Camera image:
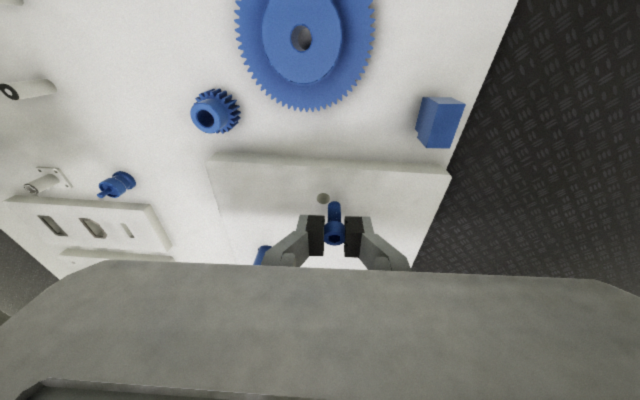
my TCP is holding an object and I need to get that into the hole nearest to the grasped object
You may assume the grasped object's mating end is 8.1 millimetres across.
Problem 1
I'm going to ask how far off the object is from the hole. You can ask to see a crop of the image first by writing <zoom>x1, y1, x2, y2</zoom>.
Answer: <zoom>290, 170, 390, 270</zoom>
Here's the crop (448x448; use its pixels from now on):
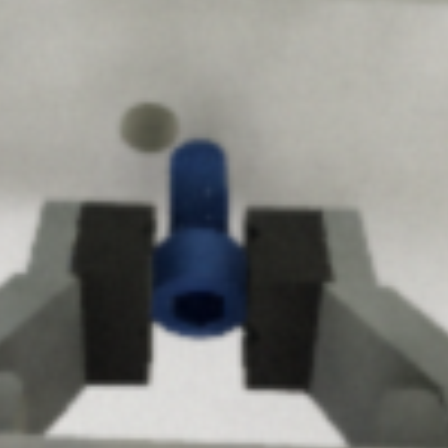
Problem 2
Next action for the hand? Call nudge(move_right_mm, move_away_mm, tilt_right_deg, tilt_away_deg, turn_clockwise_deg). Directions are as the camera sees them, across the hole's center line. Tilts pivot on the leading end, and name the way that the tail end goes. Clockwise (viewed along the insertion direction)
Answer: nudge(-7.4, -1.4, -1, -5, 0)
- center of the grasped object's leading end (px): (198, 158)
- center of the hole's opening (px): (149, 128)
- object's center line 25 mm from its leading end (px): (198, 291)
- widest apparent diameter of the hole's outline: 59 px
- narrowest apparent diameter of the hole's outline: 48 px
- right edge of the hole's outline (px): (179, 130)
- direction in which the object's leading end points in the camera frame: [0.05, -0.65, 0.76]
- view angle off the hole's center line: 35.7°
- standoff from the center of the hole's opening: 5 mm
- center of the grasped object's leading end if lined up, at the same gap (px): (148, 148)
